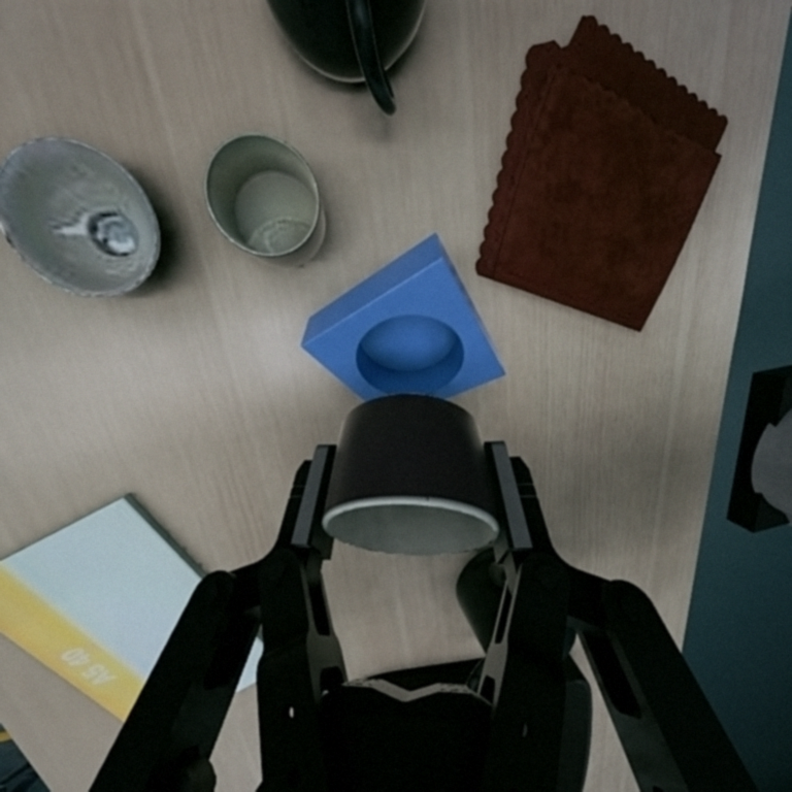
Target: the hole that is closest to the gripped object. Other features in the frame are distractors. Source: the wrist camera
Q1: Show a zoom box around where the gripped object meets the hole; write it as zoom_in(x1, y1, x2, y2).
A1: zoom_in(190, 160, 630, 600)
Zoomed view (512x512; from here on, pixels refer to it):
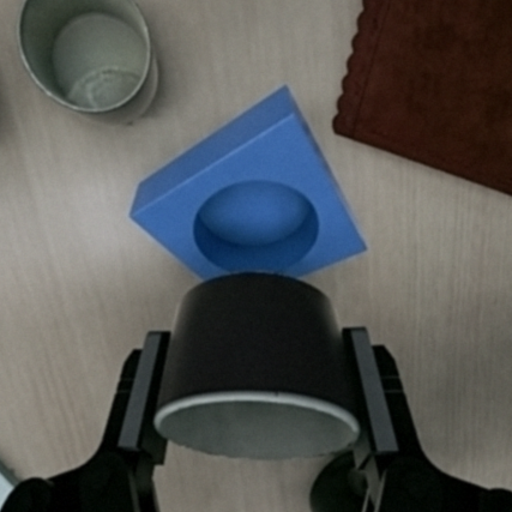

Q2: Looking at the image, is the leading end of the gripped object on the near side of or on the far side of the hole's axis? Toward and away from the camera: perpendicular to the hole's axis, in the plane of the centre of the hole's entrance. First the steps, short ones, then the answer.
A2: Leading end at (255, 318), hole at (255, 234)
Gap along the axis ≈ 55.3 mm
Pushed straight in, it lands at (250, 219)
Its miss has a component of 14.5 px to the near side
Scale that way ≈ 1.57 px/mm
Offset = 14.5 / 1.57 = 9.2 mm
Final answer: near side

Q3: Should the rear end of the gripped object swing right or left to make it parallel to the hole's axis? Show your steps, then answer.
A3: Leading end at (255, 318)
30 mm back along its center line: (254, 400)
If it were straight, that would be at (259, 399)
The difference has a component of 5.8 px left
At about 3.24 px/mm, that's 5.8 / 3.24 = 1.8 mm
Its rear end leans asin(1.8 / 30) = 3° that way, so its leading end points right
Final answer: right
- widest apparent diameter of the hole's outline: 126 px
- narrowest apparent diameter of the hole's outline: 94 px
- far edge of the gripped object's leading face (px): (258, 354)
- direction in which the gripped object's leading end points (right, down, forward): [0.05, -0.76, 0.65]
